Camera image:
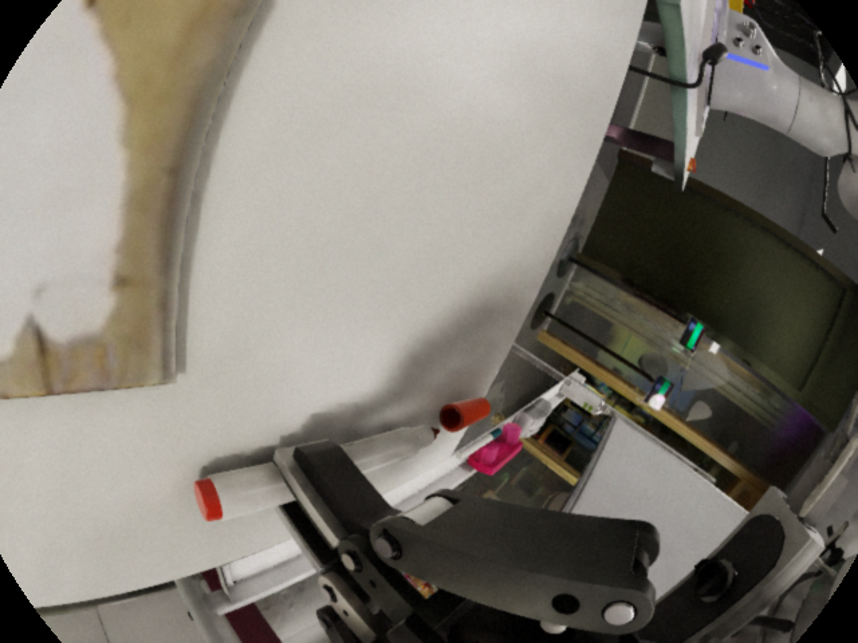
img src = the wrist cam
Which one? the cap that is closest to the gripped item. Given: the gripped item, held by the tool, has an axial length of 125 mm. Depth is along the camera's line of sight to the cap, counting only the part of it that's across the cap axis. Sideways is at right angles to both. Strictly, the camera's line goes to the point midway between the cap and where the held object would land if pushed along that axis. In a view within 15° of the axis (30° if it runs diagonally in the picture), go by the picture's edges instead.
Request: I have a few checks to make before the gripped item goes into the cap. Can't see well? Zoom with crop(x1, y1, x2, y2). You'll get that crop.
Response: crop(370, 360, 510, 500)
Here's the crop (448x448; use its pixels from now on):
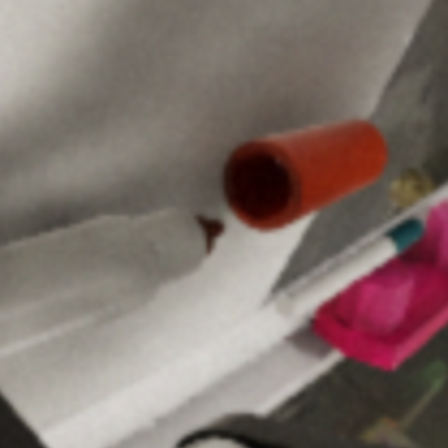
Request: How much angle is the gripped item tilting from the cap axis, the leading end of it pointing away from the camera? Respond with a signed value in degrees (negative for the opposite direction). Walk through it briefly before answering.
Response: If it were straight, the gripped item would be seen about 37° from end-on
It's seen about 38° from end-on
Its back end leans 38 - 37 = 1° away from the camera, so its leading end points towards the camera
So: -1
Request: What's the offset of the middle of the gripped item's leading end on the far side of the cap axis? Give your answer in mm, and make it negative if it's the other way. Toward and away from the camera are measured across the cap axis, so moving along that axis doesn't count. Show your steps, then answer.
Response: Leading end at (223, 224), cap at (260, 186)
Gap along the axis ≈ 8.2 mm
Pushed straight in, it lands at (250, 214)
Its miss has a component of 19.2 px away from the camera
Scale that way ≈ 4.73 px/mm
Offset = 19.2 / 4.73 = 4.1 mm
So: 4.1
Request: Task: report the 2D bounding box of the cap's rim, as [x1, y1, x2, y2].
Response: [231, 152, 290, 220]
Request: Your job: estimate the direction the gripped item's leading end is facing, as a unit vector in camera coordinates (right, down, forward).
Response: [0.59, 0.04, 0.80]
